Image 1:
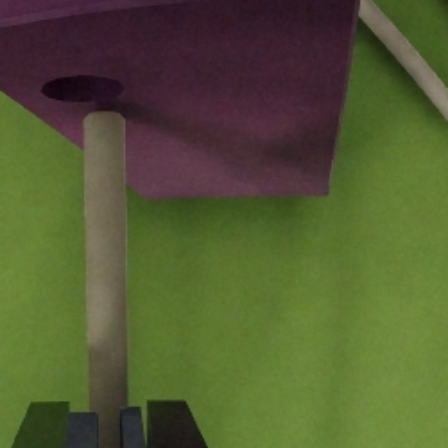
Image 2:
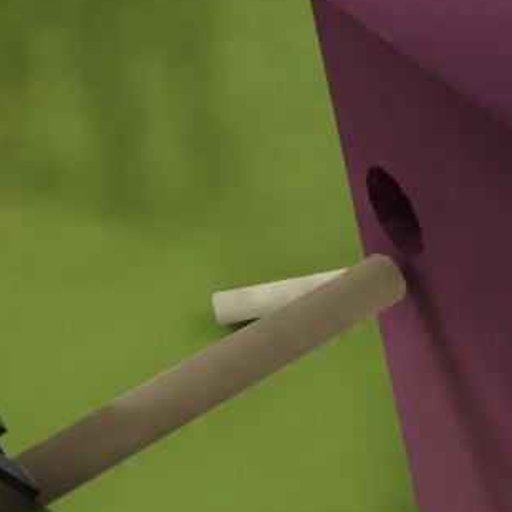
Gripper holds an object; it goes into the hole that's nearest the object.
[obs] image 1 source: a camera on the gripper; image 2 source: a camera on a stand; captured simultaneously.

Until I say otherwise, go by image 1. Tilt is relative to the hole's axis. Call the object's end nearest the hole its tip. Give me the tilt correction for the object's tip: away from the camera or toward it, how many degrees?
Away from the camera, 5°
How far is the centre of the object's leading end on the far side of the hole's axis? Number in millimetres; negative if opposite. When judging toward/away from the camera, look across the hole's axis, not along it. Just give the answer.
4.7
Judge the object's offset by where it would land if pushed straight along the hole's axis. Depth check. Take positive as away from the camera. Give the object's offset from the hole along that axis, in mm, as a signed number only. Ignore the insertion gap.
+4.7
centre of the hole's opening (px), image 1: (82, 89)
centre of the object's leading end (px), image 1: (103, 114)
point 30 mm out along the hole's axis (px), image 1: (88, 394)
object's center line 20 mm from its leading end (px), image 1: (107, 304)
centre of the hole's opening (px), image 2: (394, 213)
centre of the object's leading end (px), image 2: (394, 272)
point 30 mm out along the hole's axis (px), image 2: (15, 397)
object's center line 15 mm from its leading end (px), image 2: (227, 368)
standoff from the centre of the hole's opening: 1.2 mm
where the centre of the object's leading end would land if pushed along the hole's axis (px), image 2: (407, 266)
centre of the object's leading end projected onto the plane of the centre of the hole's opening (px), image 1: (103, 103)
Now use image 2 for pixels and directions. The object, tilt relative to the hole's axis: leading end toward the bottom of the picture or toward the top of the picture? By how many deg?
3° up
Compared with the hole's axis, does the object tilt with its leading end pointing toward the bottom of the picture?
no
